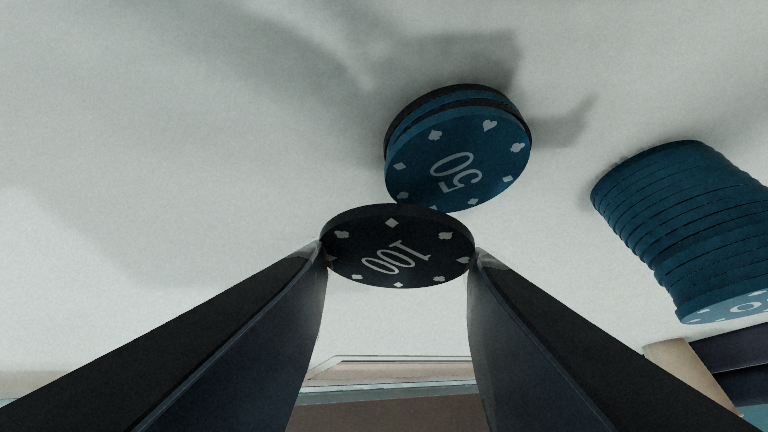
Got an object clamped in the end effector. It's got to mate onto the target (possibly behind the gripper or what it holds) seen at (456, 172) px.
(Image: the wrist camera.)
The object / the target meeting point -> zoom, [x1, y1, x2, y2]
[210, 0, 630, 420]
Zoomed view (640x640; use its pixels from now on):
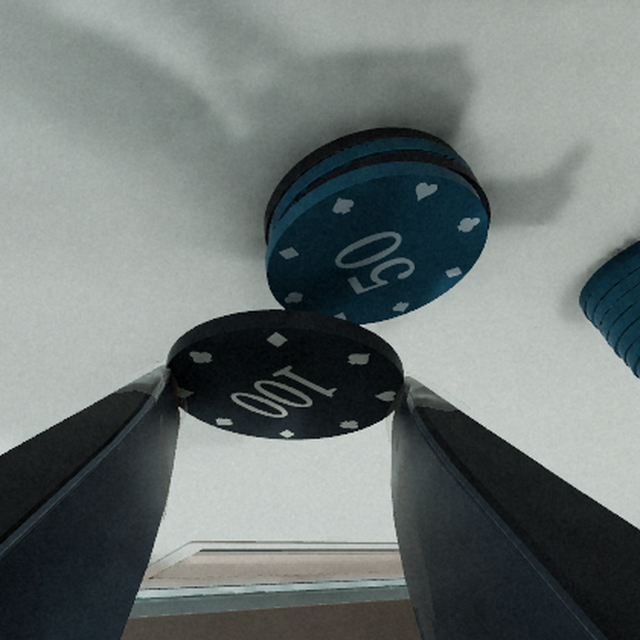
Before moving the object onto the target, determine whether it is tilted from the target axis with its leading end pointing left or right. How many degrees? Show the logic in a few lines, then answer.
Leading end at [283, 378]
10 mm back along its center line: [280, 435]
If it were straight, that would be at [292, 434]
The difference has a component of 11.0 px left
At about 6.42 px/mm, that's 11.0 / 6.42 = 1.7 mm
Its rear end leans asin(1.7 / 10) = 10° that way, so its leading end points right
=> right, 10 deg
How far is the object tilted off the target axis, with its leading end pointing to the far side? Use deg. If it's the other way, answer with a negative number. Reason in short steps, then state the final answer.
Leading end at [283, 378]
10 mm back along its center line: [280, 435]
If it were straight, that would be at [292, 434]
The difference has a component of 1.1 px to the near side
At about 2.61 px/mm, that's 1.1 / 2.61 = 0.4 mm
Its rear end leans asin(0.4 / 10) = 2° that way, so its leading end points to the far side
=> +2
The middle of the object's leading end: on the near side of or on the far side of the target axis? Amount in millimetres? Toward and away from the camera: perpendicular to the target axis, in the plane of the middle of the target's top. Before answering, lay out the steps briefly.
Leading end at [283, 378], target at [375, 263]
Gap along the axis ≈ 17.0 mm
Pushed straight on, it lands at [270, 296]
Its miss has a component of 7.6 px to the far side
Scale that way ≈ 3.43 px/mm
Offset = 7.6 / 3.43 = 2.2 mm
=> far side, 2.2 mm
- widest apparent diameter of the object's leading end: 237 px
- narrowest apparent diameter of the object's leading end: 116 px
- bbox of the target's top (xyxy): [269, 173, 489, 326]
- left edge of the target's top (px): [268, 289]
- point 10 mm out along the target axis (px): [390, 309]
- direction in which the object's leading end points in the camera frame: [0.06, -0.83, 0.56]
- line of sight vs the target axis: 52 deg
